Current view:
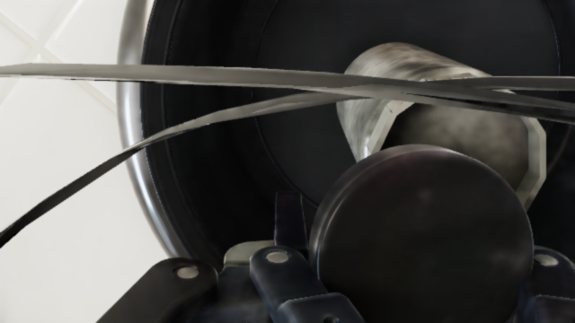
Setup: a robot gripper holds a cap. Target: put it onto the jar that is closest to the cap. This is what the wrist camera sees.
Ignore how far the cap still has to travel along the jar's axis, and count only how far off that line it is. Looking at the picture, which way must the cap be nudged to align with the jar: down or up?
Up
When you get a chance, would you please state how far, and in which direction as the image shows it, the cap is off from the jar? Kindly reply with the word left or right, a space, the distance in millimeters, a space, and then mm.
left 10.7 mm
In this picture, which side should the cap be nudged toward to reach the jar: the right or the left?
It should be nudged toward the right.
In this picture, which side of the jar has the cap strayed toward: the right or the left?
It has strayed toward the left.
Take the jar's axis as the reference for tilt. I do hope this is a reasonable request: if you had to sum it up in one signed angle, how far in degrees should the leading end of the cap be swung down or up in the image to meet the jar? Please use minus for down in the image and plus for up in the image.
+7°
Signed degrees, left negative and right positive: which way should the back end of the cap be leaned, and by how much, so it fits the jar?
-5°
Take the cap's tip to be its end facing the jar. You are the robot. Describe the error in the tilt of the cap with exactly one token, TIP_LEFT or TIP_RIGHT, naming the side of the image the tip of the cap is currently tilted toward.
TIP_LEFT
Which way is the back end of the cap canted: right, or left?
It's canted right.
